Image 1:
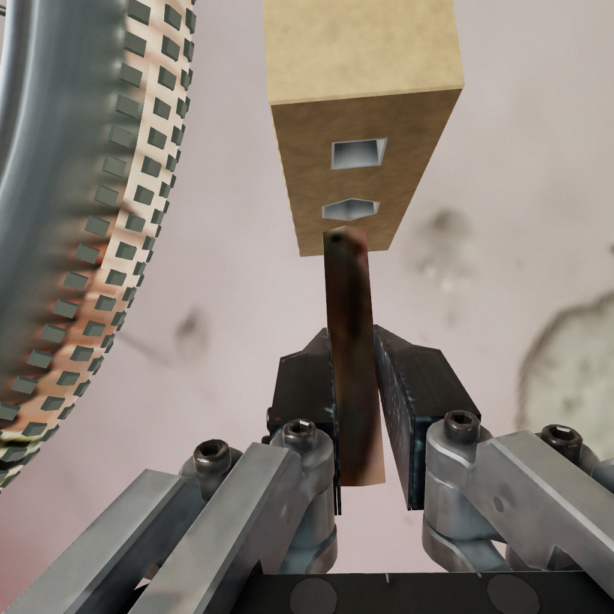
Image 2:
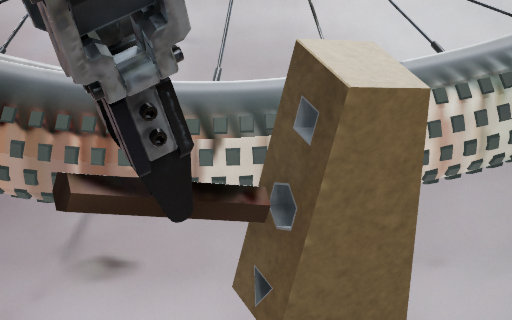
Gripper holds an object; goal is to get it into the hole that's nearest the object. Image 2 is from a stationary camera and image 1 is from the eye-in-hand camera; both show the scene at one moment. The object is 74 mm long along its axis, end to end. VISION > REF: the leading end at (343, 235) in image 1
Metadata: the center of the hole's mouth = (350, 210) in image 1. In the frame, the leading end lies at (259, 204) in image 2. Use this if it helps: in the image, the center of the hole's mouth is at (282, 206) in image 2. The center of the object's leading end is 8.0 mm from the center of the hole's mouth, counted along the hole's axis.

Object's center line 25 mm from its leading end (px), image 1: (351, 310)
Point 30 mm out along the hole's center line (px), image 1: (358, 301)
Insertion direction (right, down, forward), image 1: [-0.07, -0.98, 0.18]
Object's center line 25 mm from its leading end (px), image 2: (197, 201)
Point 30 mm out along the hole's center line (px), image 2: (206, 209)
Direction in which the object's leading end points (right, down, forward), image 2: [0.85, 0.06, 0.53]
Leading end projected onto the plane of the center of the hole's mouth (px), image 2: (278, 203)
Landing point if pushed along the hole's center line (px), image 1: (341, 211)
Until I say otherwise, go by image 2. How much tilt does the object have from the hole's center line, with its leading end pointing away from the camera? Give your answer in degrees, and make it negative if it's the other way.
3
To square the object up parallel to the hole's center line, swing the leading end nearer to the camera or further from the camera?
Nearer
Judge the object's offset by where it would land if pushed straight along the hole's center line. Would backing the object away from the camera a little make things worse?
Yes
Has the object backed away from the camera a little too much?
Yes
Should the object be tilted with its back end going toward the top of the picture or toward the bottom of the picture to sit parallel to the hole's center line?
Down
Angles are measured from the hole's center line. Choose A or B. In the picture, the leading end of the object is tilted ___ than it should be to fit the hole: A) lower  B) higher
A
